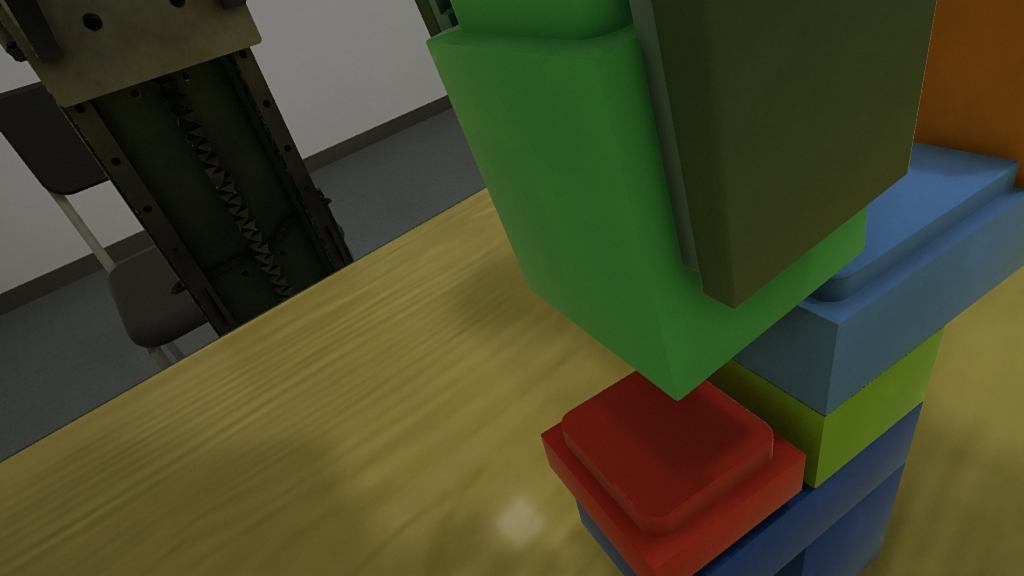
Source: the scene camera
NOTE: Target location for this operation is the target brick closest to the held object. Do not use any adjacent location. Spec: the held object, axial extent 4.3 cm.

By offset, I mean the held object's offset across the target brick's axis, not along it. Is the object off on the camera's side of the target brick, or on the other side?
the other side
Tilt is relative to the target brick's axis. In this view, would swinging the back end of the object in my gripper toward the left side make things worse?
Yes
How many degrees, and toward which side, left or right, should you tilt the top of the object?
6 degrees, right
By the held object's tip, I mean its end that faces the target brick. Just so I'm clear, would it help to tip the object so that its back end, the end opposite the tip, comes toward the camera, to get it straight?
No
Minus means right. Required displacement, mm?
4 mm
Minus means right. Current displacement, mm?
-4 mm
